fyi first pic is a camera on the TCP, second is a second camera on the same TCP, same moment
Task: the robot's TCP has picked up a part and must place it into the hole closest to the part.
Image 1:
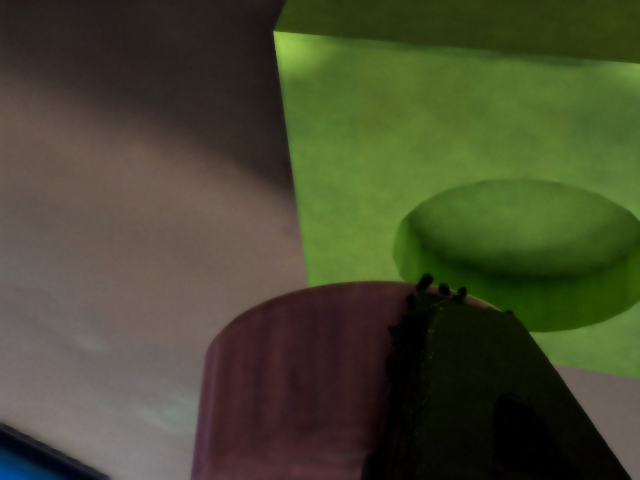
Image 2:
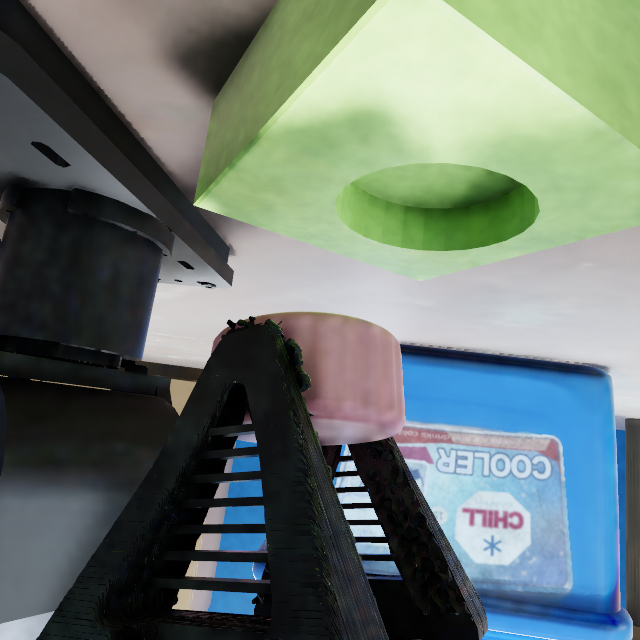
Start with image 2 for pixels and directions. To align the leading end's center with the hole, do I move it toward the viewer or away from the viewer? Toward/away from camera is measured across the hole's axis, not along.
toward
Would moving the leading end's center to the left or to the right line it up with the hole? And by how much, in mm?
31.4 mm right
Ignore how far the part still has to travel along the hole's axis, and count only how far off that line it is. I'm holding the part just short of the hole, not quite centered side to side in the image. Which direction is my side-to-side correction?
Rightward.
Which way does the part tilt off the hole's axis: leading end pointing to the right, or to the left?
left
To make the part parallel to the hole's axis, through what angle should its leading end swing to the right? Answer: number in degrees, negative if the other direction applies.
+7.5
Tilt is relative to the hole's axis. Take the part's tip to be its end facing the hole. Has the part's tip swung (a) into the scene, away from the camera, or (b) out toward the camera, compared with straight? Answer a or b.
a
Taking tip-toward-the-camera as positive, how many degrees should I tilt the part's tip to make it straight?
10.4 degrees
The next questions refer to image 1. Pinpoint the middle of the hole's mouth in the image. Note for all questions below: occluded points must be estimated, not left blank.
[518, 265]
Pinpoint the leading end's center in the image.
[366, 361]
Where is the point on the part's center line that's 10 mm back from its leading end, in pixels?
[369, 418]
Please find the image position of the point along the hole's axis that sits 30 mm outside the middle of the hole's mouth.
[509, 392]
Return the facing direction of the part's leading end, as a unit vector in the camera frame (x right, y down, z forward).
[0.00, -0.80, 0.60]
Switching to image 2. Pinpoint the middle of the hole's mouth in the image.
[431, 215]
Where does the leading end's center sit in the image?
[307, 344]
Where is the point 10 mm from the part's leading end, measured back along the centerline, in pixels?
[306, 377]
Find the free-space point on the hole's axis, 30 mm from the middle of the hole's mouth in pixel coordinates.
[423, 318]
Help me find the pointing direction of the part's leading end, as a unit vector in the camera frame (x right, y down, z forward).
[0.01, -0.93, 0.38]
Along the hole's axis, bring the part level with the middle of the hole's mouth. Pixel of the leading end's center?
[323, 219]
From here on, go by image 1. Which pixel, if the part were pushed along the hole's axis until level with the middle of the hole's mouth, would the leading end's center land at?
[402, 188]
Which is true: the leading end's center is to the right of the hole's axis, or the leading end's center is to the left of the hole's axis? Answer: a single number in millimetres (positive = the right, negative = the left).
-25.5
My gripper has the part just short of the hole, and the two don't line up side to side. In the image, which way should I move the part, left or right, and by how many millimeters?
Right, 25.5 mm
